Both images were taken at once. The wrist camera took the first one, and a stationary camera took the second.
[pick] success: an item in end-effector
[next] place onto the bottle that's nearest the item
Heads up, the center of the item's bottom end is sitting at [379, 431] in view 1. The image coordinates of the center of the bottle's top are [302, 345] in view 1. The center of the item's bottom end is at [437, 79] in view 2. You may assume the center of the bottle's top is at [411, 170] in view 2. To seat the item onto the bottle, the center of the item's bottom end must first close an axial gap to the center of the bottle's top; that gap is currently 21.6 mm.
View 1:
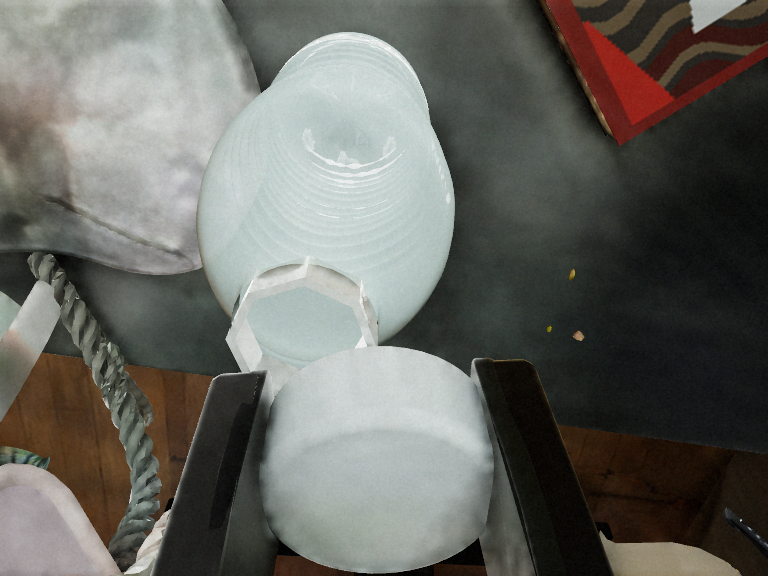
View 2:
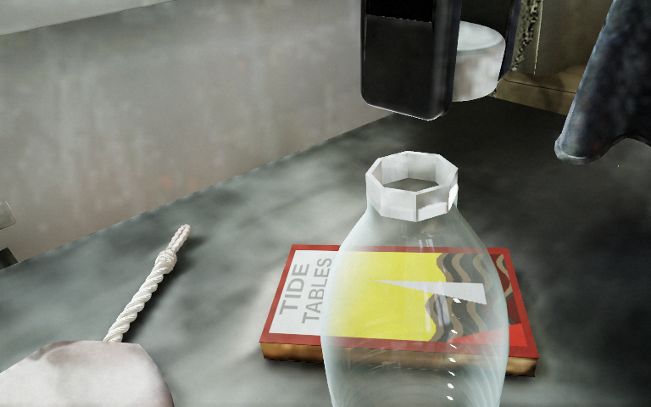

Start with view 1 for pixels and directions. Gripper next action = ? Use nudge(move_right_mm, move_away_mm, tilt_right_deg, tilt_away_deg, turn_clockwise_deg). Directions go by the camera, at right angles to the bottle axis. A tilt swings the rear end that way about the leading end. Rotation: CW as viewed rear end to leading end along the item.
nudge(-12.3, 1.5, -2, -6, 0)
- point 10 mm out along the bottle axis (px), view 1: [295, 381]
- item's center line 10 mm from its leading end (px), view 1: [381, 493]
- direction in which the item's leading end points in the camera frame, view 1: [-0.03, -0.56, 0.83]
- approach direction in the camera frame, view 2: [0.10, 0.84, 0.53]
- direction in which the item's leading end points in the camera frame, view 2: [0.00, 0.81, 0.59]
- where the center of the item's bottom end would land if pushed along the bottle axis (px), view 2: [435, 153]
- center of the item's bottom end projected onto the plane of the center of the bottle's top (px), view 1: [378, 343]
